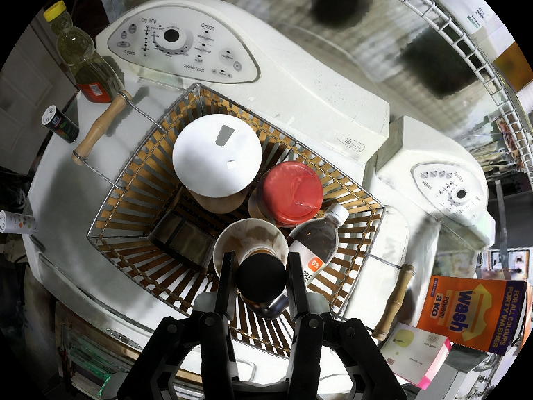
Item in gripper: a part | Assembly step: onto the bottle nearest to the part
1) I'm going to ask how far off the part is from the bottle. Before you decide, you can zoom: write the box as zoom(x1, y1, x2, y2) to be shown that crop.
zoom(190, 210, 300, 320)
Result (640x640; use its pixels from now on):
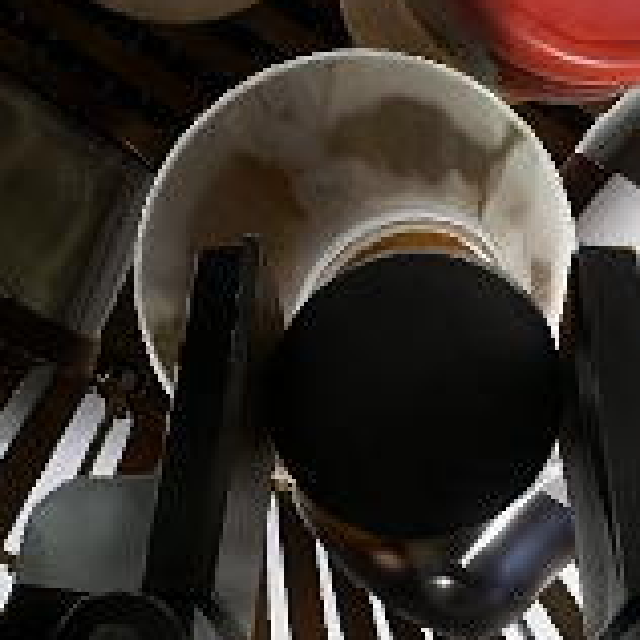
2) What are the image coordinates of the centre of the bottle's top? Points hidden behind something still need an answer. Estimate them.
x=416, y=332
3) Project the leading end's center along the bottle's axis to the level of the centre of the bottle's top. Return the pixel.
x=412, y=373
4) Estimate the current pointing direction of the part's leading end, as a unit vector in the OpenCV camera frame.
[0.01, 0.24, 0.97]
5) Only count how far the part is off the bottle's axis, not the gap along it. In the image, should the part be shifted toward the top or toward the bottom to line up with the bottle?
Toward the top
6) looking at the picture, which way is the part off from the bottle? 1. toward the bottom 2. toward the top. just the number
1
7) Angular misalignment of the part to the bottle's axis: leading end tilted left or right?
right
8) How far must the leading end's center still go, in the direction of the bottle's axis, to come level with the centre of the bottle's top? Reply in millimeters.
Can't tell exactly when looking along the axis: probably 0 to 10 mm. A look from the side would help.
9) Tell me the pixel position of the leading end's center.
x=421, y=381
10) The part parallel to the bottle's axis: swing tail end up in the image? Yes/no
no
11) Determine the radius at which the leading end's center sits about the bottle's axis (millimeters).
4.7 mm
